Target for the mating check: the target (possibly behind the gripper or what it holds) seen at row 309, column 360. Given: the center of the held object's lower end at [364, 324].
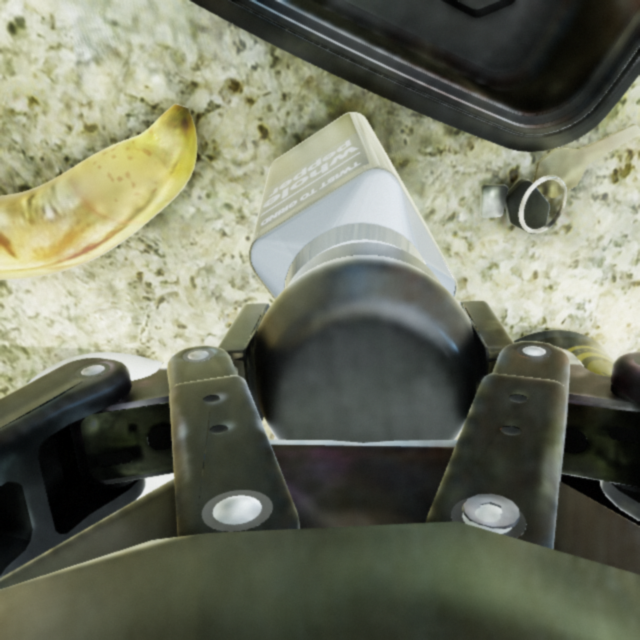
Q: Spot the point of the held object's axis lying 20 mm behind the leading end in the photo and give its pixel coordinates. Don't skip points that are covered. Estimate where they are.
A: [364, 356]

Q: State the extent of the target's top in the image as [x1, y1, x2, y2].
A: [286, 239, 434, 373]

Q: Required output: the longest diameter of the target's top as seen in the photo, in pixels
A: 149

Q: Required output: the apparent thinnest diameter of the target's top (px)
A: 132

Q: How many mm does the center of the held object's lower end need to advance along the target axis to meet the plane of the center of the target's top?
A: 6 mm

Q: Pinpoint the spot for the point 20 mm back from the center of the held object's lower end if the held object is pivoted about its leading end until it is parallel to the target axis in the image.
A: [370, 362]

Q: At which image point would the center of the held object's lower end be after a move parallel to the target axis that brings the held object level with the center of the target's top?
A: [362, 315]

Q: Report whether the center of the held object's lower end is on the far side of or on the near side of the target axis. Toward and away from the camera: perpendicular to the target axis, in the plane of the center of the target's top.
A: Far side

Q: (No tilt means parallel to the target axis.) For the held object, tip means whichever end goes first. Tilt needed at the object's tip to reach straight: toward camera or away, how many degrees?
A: Toward, 6°

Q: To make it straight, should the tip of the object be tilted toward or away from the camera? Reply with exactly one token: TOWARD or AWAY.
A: TOWARD

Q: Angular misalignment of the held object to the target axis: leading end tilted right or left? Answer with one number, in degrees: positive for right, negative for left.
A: 4

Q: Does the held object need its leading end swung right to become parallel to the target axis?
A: No

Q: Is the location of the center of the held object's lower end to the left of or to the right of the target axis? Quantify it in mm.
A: 0 mm
